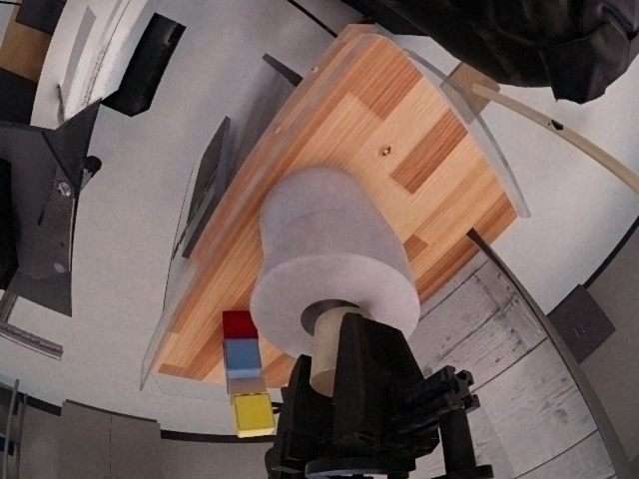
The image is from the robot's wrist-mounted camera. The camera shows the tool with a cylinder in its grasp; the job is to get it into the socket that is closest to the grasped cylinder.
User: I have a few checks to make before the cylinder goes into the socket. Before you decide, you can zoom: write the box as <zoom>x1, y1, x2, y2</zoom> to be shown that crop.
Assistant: <zoom>260, 260, 450, 450</zoom>
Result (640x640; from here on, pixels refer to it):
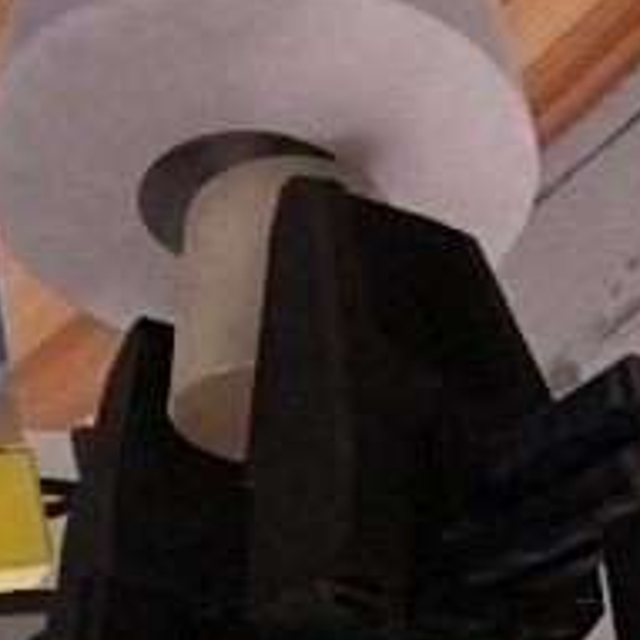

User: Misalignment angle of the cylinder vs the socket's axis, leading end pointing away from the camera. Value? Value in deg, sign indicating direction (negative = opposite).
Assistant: 0

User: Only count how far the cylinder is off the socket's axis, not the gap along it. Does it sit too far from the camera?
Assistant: Yes.

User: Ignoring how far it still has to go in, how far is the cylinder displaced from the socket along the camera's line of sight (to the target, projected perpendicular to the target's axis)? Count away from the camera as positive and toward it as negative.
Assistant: +2.0 mm
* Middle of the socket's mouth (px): [250, 209]
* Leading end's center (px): [290, 223]
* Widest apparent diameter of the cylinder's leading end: 207 px
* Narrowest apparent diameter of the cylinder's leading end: 129 px
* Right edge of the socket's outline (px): [363, 210]
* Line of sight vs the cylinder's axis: 51°
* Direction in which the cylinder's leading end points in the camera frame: [0.06, -0.55, 0.83]
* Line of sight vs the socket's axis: 50°
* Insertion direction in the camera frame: [0.07, -0.55, 0.83]

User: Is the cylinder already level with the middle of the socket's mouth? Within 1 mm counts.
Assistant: Yes
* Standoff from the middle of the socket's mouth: 0.6 mm
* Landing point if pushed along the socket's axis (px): [290, 219]
